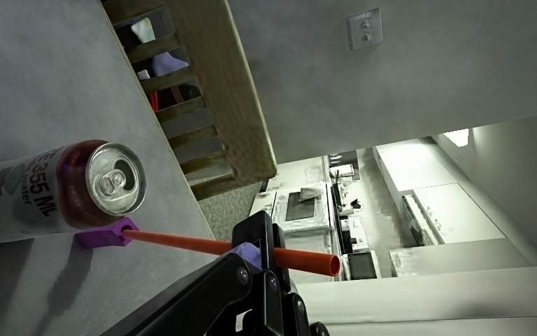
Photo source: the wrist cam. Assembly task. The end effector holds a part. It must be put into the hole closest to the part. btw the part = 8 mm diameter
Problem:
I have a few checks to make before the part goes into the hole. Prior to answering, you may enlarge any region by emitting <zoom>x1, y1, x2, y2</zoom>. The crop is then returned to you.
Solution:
<zoom>80, 180, 180, 280</zoom>
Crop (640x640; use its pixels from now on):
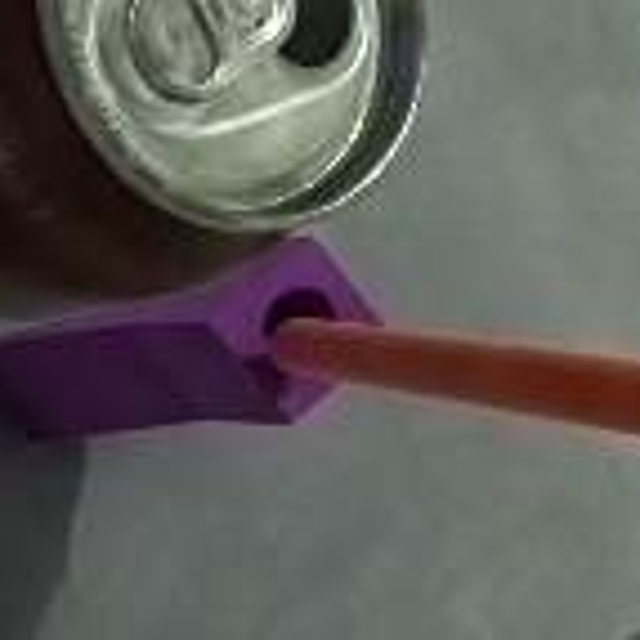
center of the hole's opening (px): [300, 323]
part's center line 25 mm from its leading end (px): [358, 354]
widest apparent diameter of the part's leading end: 60 px
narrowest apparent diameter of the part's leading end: 52 px
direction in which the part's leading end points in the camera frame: [-0.71, 0.11, 0.69]
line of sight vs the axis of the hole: 24 degrees
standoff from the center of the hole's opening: 4.0 mm
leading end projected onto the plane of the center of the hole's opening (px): [284, 344]
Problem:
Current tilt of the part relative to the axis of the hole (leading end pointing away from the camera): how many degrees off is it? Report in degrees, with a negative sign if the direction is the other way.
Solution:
5
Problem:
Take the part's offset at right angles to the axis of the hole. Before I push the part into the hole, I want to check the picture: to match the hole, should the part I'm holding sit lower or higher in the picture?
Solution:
higher
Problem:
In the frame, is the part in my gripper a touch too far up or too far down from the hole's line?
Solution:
down
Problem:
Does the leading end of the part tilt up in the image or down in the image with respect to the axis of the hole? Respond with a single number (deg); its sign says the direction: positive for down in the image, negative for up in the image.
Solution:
-3
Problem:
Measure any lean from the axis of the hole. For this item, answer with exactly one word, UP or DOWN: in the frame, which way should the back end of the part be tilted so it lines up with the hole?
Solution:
UP
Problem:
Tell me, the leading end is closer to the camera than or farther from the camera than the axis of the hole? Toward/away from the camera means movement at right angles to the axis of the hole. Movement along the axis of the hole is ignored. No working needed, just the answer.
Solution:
closer
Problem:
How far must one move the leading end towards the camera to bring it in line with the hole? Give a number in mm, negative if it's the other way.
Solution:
-2.1
